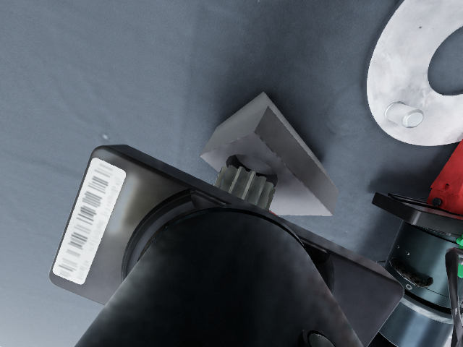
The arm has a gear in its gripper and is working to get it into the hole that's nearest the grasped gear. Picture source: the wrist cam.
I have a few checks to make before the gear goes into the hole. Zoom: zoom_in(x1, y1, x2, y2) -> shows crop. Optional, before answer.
zoom_in(200, 120, 320, 240)
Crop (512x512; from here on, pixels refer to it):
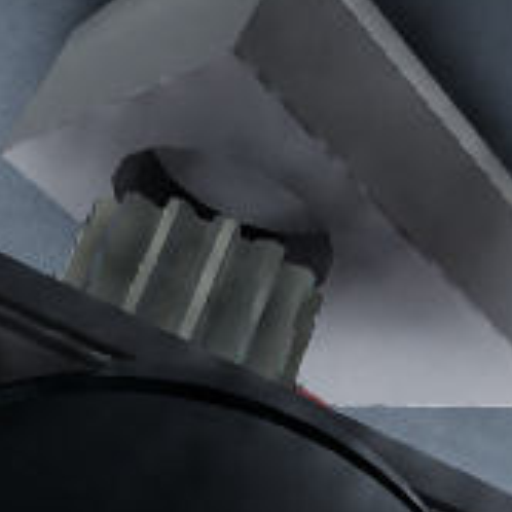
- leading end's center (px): [203, 258]
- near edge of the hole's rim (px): [248, 166]
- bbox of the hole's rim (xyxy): [112, 146, 333, 296]
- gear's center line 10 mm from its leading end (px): [182, 310]
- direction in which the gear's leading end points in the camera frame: [0.38, -0.85, 0.35]
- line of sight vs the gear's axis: 70°
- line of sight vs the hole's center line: 60°
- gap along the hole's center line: 9.7 mm
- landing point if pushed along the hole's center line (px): [225, 214]
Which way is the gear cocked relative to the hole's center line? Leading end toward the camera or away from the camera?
toward
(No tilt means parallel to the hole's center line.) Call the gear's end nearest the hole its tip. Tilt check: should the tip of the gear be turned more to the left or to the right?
right
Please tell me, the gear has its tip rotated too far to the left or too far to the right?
Too far to the left.
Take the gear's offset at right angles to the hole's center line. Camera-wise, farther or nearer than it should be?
Nearer
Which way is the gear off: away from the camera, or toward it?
toward
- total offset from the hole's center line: 5.0 mm
